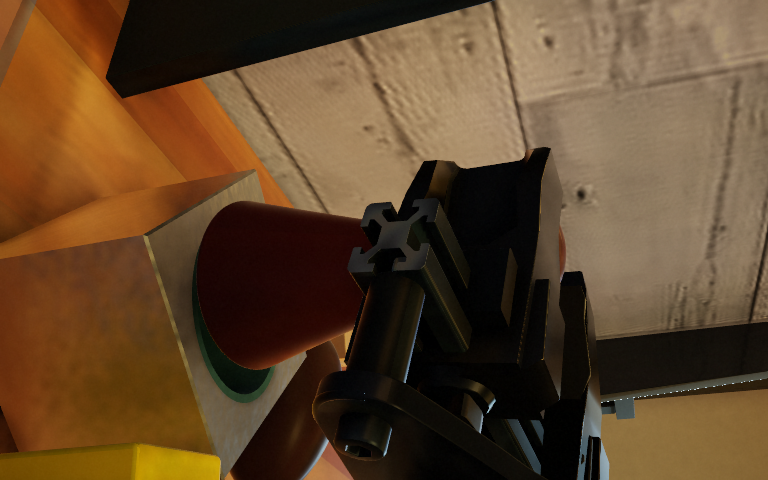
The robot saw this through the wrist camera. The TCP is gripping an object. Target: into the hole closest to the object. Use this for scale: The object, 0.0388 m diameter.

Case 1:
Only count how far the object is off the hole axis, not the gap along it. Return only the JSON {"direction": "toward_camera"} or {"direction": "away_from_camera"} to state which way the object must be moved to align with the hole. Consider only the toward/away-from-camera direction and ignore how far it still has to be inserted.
{"direction": "away_from_camera"}
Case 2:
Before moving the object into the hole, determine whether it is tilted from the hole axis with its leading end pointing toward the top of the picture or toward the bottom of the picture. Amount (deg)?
up, 0.8°
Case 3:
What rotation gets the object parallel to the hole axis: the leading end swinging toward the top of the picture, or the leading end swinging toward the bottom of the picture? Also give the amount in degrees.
down, 0.8°
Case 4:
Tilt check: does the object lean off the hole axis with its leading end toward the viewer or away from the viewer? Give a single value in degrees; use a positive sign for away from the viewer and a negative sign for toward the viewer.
11.2
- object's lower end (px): [251, 284]
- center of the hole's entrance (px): [240, 309]
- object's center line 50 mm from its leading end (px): [452, 258]
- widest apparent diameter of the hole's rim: 168 px
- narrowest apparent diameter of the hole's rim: 77 px
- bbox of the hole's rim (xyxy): [197, 227, 276, 394]
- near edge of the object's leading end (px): [194, 290]
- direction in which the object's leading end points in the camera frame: [-0.89, 0.13, 0.45]
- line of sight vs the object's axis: 53.0°
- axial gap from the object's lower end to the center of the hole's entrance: 12.2 mm
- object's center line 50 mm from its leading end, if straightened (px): [464, 254]
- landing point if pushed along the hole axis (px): [204, 291]
